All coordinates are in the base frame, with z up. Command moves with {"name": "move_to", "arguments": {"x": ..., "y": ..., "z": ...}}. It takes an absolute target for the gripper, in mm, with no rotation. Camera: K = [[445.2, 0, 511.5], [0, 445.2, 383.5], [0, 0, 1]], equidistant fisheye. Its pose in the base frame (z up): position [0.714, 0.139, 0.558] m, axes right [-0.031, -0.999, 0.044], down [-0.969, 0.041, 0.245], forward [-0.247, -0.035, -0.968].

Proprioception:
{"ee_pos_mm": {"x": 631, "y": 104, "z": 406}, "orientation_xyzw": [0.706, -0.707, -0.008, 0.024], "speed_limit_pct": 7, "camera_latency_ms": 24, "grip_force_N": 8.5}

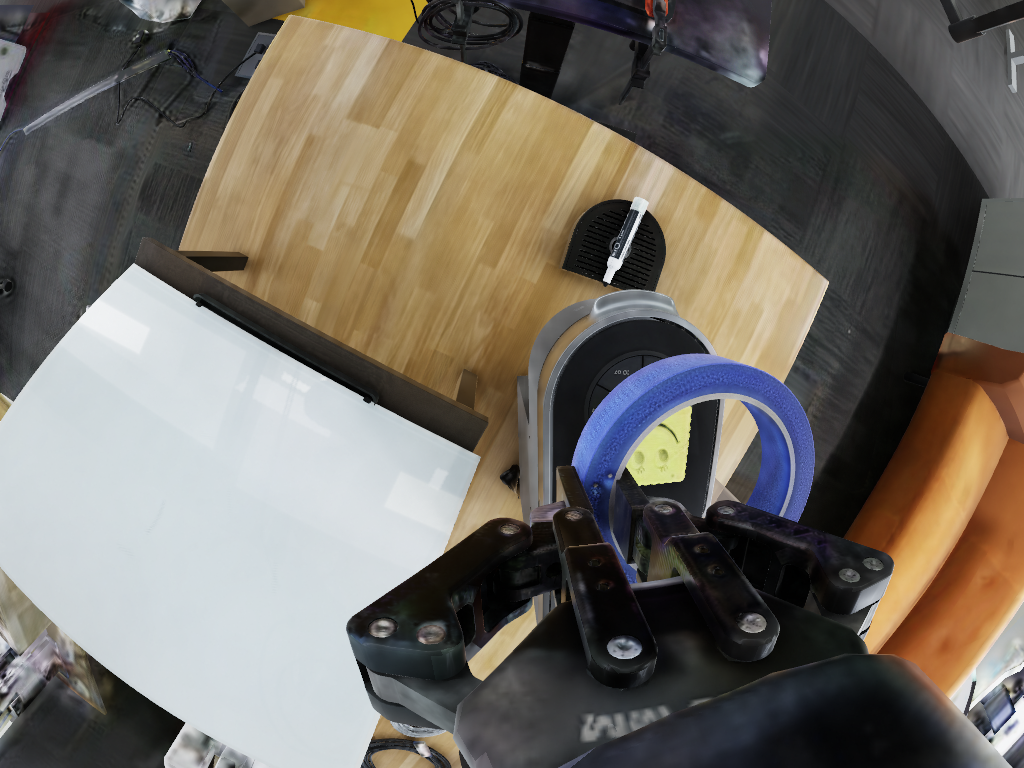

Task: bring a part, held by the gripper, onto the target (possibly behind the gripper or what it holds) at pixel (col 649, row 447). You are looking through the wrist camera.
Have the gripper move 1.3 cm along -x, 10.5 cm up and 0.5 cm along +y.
{"name": "move_to", "arguments": {"x": 618, "y": 109, "z": 511}}
